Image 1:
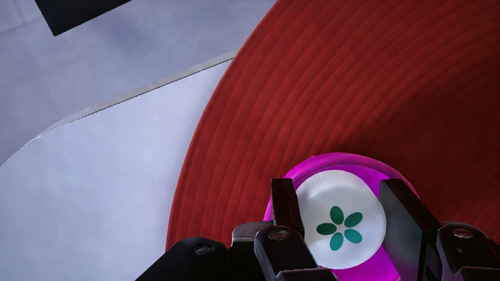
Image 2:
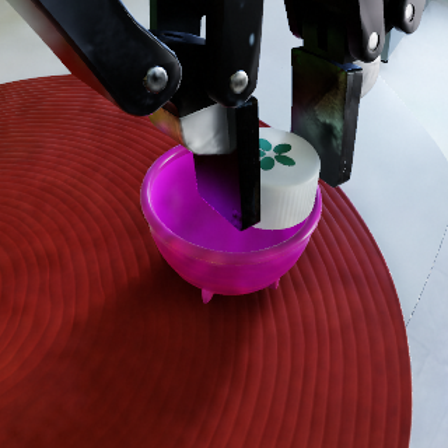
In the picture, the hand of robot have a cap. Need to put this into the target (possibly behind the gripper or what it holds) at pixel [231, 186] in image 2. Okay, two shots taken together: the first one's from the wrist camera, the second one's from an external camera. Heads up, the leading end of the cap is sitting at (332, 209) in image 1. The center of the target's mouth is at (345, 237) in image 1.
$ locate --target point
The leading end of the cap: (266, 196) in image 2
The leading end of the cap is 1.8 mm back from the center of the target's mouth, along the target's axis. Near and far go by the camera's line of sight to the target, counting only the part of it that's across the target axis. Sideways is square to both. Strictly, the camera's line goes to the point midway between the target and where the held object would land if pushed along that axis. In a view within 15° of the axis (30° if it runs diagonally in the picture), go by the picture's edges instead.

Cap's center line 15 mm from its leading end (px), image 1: (340, 227)
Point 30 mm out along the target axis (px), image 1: (367, 278)
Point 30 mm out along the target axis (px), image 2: (232, 105)
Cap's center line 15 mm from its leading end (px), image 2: (270, 156)
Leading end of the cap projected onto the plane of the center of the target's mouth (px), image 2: (266, 200)
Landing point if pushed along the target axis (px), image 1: (331, 208)

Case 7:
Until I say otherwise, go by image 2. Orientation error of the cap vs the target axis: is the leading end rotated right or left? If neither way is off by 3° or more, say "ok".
ok

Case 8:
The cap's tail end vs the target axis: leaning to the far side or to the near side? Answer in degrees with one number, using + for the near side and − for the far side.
-2

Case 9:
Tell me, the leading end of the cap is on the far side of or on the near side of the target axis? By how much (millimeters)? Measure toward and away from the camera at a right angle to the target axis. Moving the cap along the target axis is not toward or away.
Near side, 5.0 mm

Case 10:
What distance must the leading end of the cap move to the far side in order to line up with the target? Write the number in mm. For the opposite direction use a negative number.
+5.0
